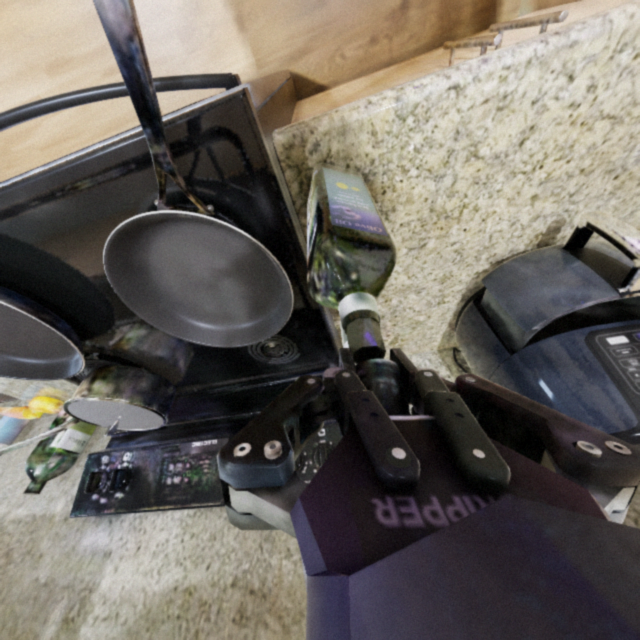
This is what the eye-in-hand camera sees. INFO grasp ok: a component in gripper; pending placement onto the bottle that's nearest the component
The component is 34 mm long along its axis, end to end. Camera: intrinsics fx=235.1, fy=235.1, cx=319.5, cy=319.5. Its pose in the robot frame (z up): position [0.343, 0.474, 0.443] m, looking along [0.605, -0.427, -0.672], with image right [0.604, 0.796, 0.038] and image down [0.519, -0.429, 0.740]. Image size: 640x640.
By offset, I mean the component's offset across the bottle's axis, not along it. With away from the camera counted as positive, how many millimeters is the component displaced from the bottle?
-3 mm
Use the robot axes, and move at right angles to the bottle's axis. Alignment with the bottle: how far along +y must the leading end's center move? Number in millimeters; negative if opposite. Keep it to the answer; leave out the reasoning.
-3
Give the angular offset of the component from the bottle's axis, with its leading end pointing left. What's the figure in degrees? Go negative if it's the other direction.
-2
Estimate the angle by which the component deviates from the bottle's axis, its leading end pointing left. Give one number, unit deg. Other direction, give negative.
-2
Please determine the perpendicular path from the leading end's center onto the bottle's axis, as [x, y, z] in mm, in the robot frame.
[1.8, -3.1, 0.0]
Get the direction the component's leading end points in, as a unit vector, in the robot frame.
[0.02, 0.02, -1.00]
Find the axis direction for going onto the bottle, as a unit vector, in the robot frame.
[0.00, 0.00, -1.00]
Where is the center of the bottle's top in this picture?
(367, 356)
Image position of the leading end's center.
(374, 371)
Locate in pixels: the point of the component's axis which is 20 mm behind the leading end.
(379, 401)
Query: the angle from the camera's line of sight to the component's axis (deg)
61°
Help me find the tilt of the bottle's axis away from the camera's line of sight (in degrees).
58°
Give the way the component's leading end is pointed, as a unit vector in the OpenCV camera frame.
[0.00, -0.74, 0.67]
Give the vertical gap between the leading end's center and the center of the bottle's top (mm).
14 mm
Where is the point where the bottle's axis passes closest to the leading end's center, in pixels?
(371, 374)
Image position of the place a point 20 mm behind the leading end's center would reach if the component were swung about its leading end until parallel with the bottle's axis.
(381, 401)
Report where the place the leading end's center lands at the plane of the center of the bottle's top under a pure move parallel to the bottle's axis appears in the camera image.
(370, 353)
